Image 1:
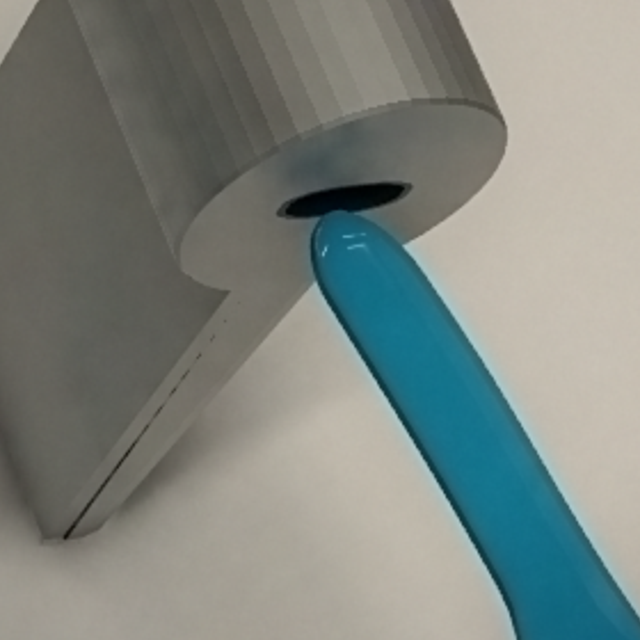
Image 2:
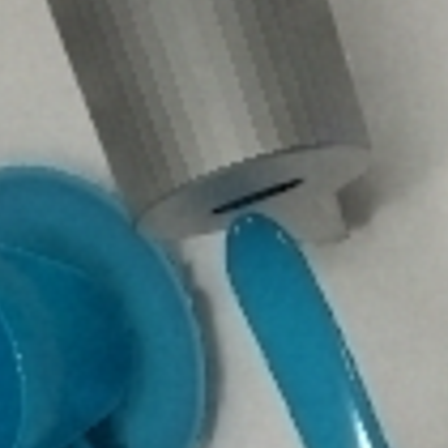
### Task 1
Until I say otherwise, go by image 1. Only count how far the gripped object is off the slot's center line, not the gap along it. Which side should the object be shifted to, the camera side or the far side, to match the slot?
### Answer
The far side, 2.2 mm.

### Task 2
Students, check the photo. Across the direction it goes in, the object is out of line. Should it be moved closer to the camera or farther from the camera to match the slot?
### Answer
Farther

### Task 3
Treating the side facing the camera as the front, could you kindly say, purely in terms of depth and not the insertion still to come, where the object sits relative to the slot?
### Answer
In front of it

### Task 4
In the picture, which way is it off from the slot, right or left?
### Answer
left

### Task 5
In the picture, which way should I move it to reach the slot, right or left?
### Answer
right

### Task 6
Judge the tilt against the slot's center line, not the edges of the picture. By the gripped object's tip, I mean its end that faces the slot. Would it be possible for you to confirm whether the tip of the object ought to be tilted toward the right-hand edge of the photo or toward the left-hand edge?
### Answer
It ought to be tilted toward the right-hand edge.

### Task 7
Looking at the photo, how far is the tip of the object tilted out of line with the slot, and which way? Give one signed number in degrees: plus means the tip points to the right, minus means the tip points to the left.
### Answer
-7.6°
